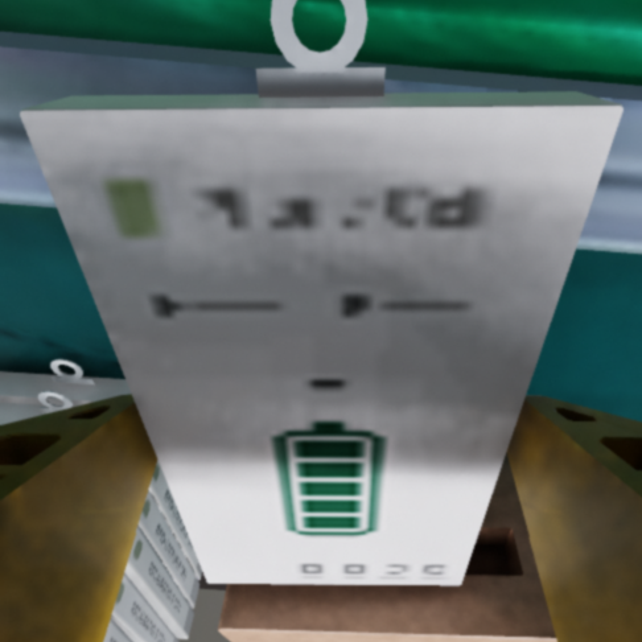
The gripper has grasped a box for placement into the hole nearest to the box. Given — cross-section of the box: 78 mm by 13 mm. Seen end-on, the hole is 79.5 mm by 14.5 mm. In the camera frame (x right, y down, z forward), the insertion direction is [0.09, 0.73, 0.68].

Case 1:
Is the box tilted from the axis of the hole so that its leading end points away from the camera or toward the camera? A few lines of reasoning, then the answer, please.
Leading end at (334, 563)
50 mm back along its center line: (331, 465)
If it were straight, that would be at (314, 491)
The difference has a component of 24.3 px away from the camera
At about 3.85 px/mm, that's 24.3 / 3.85 = 6.3 mm
Its rear end leans asin(6.3 / 50) = 7° that way, so its leading end points toward the camera
=> toward
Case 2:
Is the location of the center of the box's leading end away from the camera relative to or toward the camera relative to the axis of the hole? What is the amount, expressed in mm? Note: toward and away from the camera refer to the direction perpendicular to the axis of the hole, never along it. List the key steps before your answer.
Leading end at (334, 563), hole at (394, 549)
Gap along the axis ≈ 5.6 mm
Pushed straight in, it lands at (335, 569)
Its miss has a component of 12.4 px toward the camera
Scale that way ≈ 3.3 px/mm
Offset = 12.4 / 3.3 = 3.8 mm
=> toward, 3.8 mm
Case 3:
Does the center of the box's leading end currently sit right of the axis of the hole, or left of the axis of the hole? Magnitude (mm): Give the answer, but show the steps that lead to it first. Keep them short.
Leading end at (334, 563), hole at (394, 549)
Gap along the axis ≈ 5.6 mm
Pushed straight in, it lands at (335, 569)
Its miss has a component of 61.1 px left
Scale that way ≈ 3.02 px/mm
Offset = 61.1 / 3.02 = 20.2 mm
=> left, 20.2 mm
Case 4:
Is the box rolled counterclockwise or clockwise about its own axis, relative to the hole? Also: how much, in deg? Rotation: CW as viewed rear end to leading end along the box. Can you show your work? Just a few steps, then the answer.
Across its leading end, its midline runs from (212, 562) to (456, 564)
Matched to the hole, that would run from (213, 558) to (457, 569)
So it's rolled about 2° counterclockwise
=> counterclockwise, 2 deg
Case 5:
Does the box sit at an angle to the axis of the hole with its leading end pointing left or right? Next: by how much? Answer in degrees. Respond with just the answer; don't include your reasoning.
left, 5 deg
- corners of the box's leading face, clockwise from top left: (217, 542), (452, 543), (461, 586), (206, 584)
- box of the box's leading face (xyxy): [206, 542, 461, 586]
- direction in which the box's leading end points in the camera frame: [0.01, 0.82, 0.57]
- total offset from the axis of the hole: 20.6 mm
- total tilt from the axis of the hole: 9 deg
